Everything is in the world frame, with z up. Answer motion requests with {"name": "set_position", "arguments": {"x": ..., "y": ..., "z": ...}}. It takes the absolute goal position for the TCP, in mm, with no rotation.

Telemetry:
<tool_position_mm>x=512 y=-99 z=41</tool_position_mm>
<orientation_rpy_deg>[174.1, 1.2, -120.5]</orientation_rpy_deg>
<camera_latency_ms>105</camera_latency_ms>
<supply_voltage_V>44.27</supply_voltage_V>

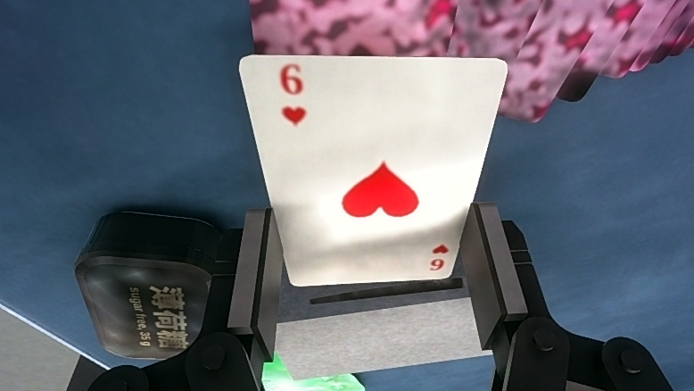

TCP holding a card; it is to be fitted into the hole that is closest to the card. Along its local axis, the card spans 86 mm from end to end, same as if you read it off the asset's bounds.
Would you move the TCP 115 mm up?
{"name": "set_position", "arguments": {"x": 512, "y": -99, "z": 156}}
